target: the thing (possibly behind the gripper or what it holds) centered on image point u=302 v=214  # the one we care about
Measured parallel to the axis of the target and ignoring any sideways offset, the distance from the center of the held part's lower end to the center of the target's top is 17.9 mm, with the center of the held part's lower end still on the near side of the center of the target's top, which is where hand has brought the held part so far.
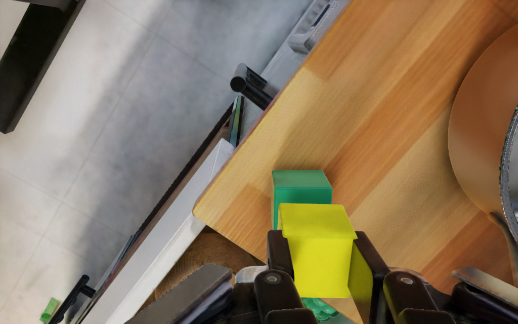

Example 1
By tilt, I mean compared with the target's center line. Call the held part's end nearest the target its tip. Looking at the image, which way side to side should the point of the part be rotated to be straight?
Left
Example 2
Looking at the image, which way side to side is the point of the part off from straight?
Right
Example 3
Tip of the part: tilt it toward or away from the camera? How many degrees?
Away, 3°
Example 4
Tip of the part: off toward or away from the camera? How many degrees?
Toward, 3°
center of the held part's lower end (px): (308, 231)
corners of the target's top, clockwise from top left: (274, 188), (332, 188), (329, 240), (273, 240)
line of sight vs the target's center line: 26°
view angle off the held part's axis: 31°
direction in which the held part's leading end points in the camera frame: [-0.01, -0.35, 0.94]
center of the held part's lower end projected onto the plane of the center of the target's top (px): (303, 215)
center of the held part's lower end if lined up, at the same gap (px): (307, 230)
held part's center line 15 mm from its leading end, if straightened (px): (313, 247)
